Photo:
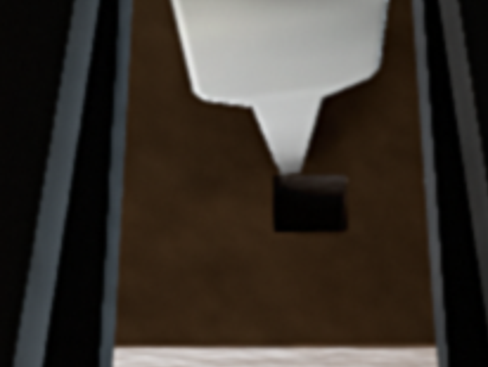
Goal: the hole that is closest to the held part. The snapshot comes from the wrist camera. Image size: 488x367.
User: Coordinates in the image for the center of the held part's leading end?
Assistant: [289, 165]

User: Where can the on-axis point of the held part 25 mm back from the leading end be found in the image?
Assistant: [287, 128]

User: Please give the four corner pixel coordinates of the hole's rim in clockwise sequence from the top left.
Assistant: [272, 175], [346, 174], [347, 231], [272, 231]

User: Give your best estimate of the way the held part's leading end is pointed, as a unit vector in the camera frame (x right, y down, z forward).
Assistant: [0.01, 0.35, 0.94]

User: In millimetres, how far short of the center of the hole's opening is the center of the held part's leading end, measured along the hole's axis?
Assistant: Unclear when looking along the axis: probably 0 to 17 mm. A look from the side would settle it.

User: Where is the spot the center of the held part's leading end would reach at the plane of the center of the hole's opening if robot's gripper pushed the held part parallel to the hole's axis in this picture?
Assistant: [289, 171]

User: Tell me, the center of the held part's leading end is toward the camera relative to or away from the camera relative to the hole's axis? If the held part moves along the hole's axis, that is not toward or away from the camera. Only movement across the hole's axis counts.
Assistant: away

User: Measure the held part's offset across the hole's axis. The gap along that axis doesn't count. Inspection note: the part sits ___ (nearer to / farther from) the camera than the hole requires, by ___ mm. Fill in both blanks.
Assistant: Farther from, 4.4 mm

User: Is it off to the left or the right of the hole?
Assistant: left

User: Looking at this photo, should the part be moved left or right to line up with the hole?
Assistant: It should be moved right.

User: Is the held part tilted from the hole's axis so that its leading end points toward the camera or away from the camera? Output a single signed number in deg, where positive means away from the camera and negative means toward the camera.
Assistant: 5

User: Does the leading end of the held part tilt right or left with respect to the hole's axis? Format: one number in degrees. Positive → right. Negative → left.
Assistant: 1

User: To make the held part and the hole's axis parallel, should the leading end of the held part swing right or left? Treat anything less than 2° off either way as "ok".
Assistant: ok

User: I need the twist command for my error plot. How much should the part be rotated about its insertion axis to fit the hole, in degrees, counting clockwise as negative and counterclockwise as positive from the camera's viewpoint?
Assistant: -7°

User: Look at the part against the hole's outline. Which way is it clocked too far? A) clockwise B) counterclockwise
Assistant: B
